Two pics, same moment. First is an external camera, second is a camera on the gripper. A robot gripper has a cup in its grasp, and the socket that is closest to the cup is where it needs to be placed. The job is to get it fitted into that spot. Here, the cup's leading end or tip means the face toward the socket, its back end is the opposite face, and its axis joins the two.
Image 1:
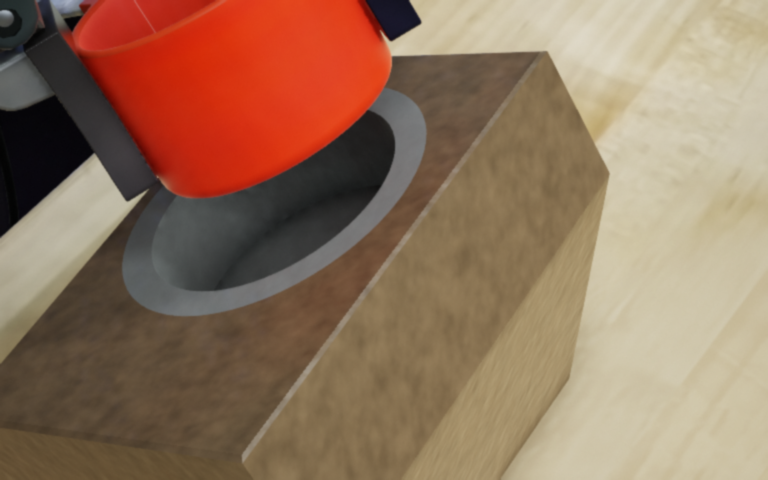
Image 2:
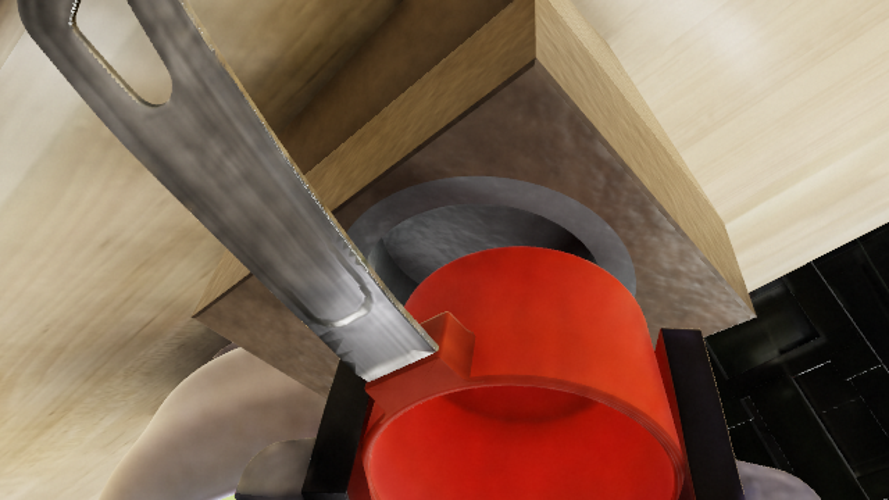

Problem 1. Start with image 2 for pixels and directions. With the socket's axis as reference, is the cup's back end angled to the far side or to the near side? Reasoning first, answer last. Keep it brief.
If it were straight, the cup would be seen about 52° from end-on
It's seen about 44° from end-on
Its back end leans 52 - 44 = 8° to the near side, so its leading end points to the far side
Answer: Near side
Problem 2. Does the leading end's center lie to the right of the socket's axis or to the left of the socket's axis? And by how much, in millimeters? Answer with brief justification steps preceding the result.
Leading end at [520, 338], socket at [481, 296]
Gap along the axis ≈ 11.8 mm
Pushed straight in, it lands at [520, 296]
Its miss has a component of 39.6 px right
Scale that way ≈ 4.47 px/mm
Offset = 39.6 / 4.47 = 8.9 mm
Answer: Right, 8.9 mm
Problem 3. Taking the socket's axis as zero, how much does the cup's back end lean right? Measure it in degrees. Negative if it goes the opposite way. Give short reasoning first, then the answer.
Leading end at [520, 338]
30 mm back along its center line: [518, 461]
If it were straight, that would be at [518, 474]
The difference has a component of 1.3 px left
At about 5.86 px/mm, that's 1.3 / 5.86 = 0.2 mm
Its back end leans asin(0.2 / 30) = 0° that way
Answer: 0
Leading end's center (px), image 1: [282, 126]
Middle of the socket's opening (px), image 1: [271, 195]
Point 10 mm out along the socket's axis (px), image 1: [247, 157]
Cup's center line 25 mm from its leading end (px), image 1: [217, 18]
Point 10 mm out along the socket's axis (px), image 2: [478, 330]
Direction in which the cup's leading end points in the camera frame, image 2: [0.11, -0.58, 0.81]
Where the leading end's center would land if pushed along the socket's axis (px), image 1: [310, 171]
